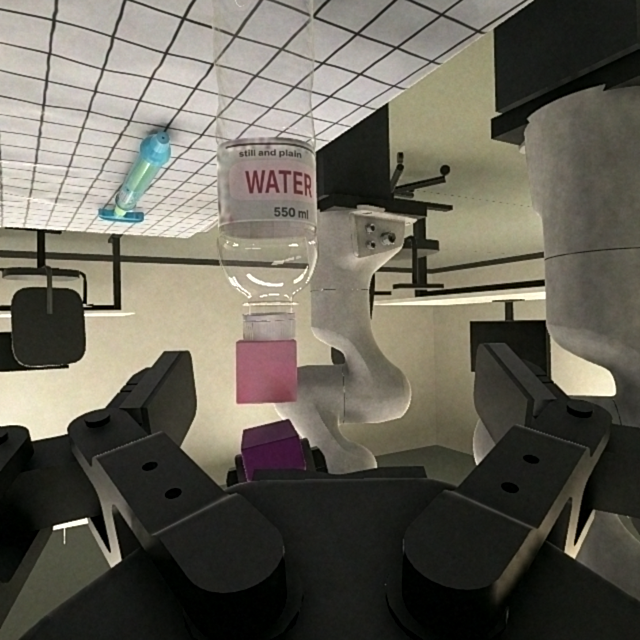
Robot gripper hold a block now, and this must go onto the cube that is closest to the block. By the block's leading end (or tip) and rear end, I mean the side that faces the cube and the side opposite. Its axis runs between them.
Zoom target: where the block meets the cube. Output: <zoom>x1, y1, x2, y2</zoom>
<zoom>200, 360, 330, 490</zoom>
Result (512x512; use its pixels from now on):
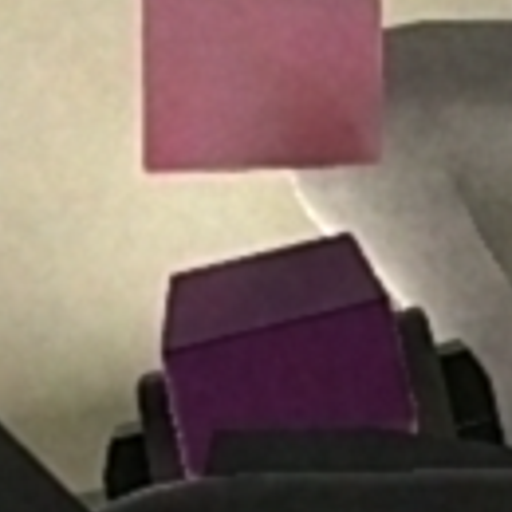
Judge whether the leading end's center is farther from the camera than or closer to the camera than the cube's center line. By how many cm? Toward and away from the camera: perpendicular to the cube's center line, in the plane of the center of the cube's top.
Unclear from this view: probably between 0.50 cm closer and 1.20 cm farther. I'd look again from closer, or from another side.
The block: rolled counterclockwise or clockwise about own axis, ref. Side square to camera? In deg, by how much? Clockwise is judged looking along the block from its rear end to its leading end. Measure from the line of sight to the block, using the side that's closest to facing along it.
0 degrees
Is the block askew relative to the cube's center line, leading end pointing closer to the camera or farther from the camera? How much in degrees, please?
2 degrees farther
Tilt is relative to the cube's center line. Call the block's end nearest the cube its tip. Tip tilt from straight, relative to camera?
2° away from the camera.
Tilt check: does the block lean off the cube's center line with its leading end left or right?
Left
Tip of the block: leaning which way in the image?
Left
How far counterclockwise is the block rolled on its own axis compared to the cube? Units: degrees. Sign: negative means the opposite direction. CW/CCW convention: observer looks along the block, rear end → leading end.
-2
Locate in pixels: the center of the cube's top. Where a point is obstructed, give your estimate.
(262, 153)
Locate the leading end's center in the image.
(266, 283)
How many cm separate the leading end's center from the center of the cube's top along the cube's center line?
1.91 cm
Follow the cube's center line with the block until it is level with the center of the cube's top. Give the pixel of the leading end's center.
(263, 153)
